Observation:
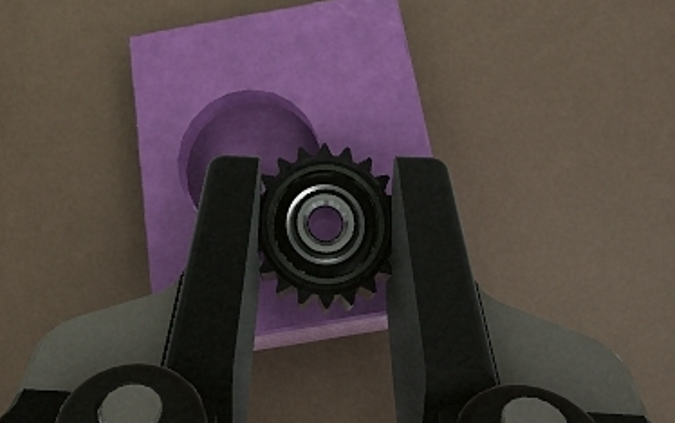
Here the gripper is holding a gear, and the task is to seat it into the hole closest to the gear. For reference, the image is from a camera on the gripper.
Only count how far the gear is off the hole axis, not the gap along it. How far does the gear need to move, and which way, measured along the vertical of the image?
13.1 mm toward the top
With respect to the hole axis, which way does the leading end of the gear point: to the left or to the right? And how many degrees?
5 deg left
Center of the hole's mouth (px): (248, 159)
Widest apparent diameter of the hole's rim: 145 px
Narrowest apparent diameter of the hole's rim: 139 px
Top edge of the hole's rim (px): (249, 89)
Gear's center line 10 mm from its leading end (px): (325, 224)
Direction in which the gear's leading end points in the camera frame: [0.04, 0.39, 0.92]
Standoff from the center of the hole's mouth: 10.2 mm
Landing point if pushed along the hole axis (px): (328, 246)
